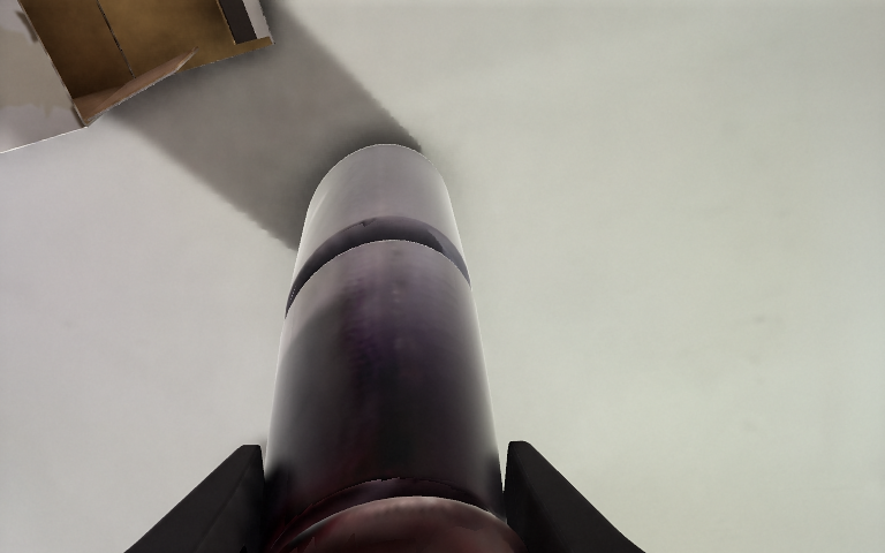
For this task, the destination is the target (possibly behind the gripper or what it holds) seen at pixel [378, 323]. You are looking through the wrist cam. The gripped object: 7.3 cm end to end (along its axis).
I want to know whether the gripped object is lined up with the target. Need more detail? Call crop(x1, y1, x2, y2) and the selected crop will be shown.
crop(150, 63, 640, 553)
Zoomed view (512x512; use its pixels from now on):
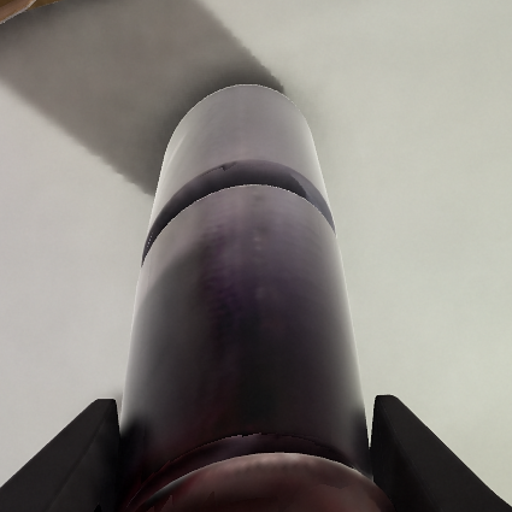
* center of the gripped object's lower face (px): (239, 293)
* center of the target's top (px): (238, 271)
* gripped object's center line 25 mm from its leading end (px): (240, 377)
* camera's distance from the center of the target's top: 15.4 cm
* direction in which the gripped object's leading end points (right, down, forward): [-0.09, -0.49, 0.87]
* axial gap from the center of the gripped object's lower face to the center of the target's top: 5.4 mm
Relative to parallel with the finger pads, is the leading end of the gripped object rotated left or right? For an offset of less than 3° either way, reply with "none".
none
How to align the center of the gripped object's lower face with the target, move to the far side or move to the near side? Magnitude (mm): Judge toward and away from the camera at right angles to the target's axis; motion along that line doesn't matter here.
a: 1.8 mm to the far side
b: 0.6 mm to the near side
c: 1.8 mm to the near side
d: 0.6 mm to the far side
c
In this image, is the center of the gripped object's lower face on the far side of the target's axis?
yes
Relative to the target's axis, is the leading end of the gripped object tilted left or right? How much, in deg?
0°
